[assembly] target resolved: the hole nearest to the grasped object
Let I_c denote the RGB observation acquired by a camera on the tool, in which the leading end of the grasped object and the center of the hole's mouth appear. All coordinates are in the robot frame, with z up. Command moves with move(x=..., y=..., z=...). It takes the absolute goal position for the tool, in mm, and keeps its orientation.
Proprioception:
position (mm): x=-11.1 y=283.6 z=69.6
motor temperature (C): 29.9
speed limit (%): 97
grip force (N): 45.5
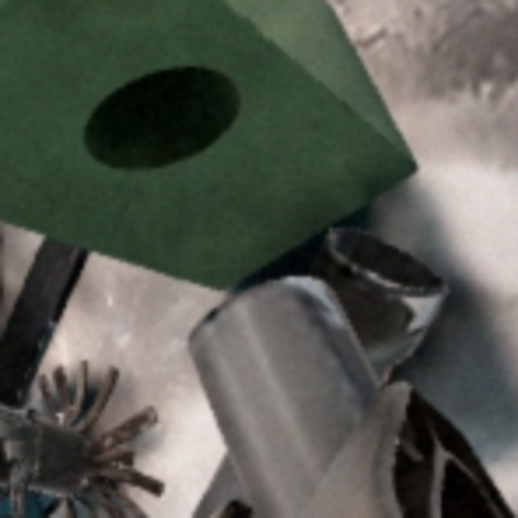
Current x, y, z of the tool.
x=-11.1 y=283.6 z=69.6
